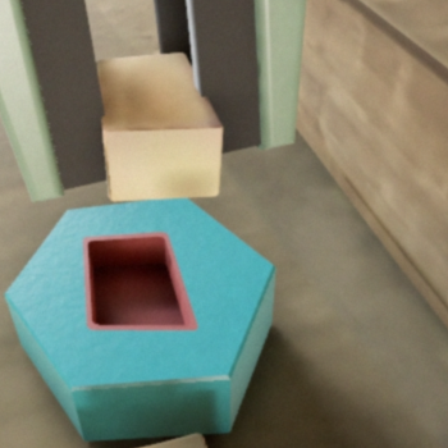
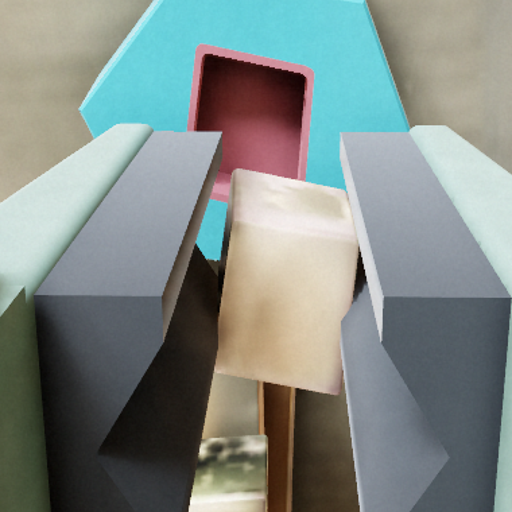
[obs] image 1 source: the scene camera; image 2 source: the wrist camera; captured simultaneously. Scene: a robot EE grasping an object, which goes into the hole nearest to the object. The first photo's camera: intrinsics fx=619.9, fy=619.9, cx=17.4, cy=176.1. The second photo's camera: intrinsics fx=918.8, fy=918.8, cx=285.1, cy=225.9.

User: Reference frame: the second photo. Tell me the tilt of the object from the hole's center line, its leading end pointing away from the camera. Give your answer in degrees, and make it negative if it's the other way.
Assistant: 1
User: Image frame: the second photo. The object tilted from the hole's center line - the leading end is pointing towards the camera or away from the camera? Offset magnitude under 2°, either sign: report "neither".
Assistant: neither
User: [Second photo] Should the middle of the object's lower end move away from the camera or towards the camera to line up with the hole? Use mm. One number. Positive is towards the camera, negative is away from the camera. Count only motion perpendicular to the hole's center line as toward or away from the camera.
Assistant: 3
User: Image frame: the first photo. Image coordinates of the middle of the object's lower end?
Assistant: (155, 158)
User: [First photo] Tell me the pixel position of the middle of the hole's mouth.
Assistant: (135, 279)
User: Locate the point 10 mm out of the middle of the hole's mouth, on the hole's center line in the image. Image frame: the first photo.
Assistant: (129, 241)
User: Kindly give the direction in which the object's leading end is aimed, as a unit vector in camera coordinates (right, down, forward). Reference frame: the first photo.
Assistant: [0.21, 0.77, 0.61]
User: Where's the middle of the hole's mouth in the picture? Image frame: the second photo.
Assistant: (251, 135)
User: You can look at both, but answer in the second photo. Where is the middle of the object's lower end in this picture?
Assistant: (285, 255)
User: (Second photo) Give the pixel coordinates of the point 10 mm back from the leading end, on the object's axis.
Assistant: (284, 300)
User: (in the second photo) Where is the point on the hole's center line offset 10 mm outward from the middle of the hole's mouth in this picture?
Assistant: (248, 163)
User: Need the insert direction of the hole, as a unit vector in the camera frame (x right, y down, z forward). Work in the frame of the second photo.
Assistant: [0.00, -0.46, 0.89]
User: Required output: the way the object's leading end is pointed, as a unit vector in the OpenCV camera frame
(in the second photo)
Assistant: [0.01, -0.45, 0.89]
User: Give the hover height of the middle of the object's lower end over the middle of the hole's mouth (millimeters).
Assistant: 29 mm
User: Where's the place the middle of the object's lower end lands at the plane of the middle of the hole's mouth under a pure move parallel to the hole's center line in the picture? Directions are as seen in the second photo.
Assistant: (285, 157)
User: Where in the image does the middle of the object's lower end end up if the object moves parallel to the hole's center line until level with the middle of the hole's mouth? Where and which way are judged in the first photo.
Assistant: (166, 286)
